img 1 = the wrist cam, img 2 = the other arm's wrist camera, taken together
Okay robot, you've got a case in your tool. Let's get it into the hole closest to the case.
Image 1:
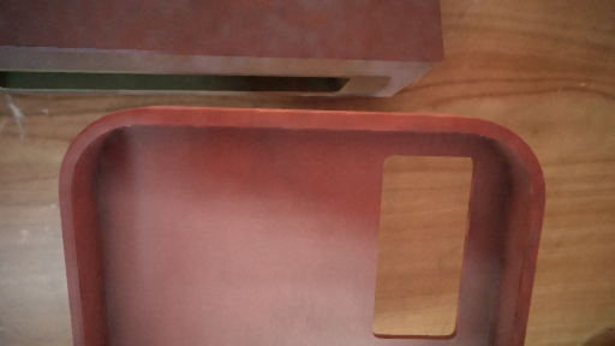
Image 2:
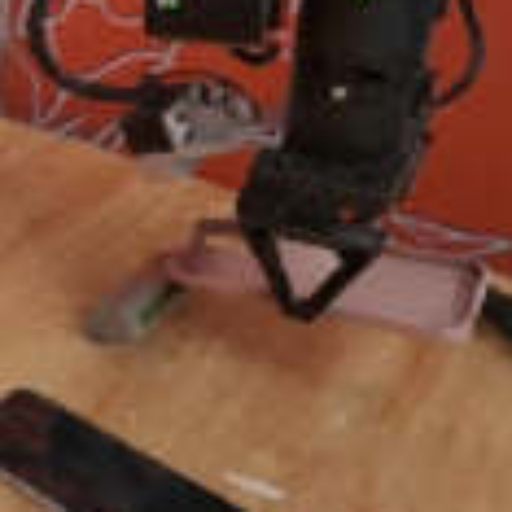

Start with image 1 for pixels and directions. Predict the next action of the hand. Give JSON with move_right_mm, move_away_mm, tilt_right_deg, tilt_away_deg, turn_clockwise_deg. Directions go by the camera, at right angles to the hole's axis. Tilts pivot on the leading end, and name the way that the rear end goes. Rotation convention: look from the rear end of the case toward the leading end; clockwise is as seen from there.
{"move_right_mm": -22.5, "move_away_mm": 28.6, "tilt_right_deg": 1, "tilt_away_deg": -17, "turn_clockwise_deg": 11}
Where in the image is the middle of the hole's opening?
(180, 82)
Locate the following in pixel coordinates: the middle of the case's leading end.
(306, 110)
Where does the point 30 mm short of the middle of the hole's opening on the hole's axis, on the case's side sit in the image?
(183, 220)
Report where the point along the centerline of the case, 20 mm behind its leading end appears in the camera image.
(303, 231)
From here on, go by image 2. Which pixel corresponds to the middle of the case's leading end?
(182, 246)
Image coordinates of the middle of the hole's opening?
(161, 299)
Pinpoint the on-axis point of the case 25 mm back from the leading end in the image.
(223, 254)
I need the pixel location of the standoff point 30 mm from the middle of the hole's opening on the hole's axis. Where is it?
(209, 297)
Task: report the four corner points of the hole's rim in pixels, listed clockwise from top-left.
(136, 312), (180, 272), (185, 287), (141, 329)
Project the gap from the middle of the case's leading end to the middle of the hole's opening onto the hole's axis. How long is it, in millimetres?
13 mm
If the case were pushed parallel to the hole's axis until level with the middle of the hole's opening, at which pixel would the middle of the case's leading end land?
(161, 248)
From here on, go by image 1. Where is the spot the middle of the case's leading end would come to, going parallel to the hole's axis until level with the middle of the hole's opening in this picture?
(302, 28)
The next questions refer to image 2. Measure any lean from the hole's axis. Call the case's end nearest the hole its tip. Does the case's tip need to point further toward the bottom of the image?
Yes
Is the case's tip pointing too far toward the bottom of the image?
No
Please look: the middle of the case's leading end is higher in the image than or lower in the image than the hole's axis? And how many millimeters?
35 mm higher
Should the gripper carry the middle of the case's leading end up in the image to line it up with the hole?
No
